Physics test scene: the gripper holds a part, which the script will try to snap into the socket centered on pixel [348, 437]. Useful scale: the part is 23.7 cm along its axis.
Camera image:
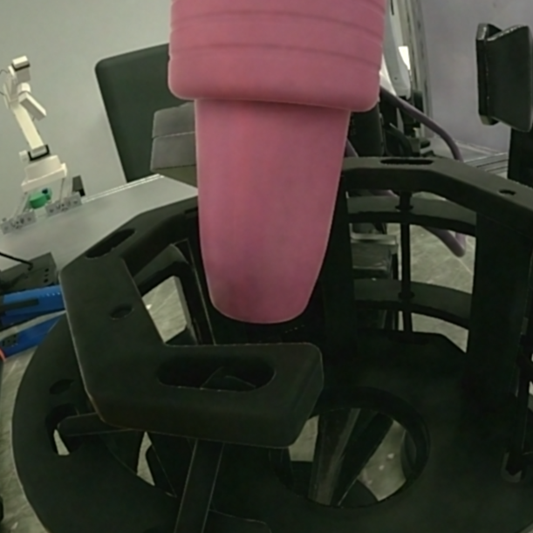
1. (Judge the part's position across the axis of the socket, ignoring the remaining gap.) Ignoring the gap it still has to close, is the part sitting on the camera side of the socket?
No
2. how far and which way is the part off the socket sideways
13.3 mm left
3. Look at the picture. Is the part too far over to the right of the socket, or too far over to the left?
left
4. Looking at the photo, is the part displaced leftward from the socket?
Yes
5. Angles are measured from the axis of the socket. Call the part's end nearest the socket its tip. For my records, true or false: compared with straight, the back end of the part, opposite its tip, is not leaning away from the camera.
False
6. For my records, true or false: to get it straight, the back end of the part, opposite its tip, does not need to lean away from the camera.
True
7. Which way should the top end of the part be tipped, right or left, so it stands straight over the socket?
It should be tipped left.
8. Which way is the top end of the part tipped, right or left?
It's tipped right.
